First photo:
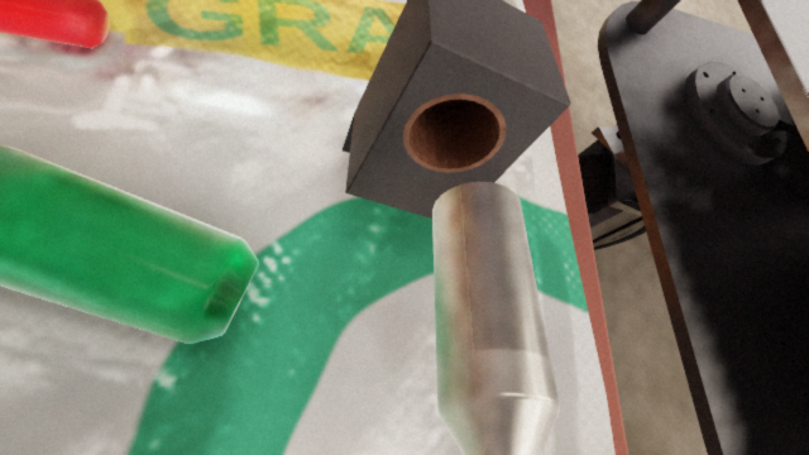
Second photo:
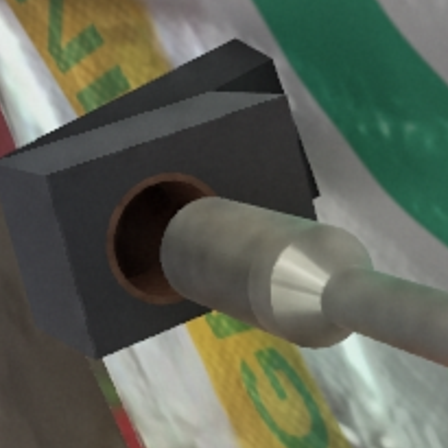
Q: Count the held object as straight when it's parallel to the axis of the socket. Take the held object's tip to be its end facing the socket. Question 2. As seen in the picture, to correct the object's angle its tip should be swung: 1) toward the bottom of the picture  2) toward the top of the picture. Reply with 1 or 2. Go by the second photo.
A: 1
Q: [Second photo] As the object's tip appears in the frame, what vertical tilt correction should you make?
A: Tip tilted down
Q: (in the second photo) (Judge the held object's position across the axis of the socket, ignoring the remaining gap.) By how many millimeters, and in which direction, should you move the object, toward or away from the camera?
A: 2.9 mm away from the camera
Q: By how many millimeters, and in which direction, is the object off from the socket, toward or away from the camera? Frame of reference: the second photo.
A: 2.9 mm toward the camera
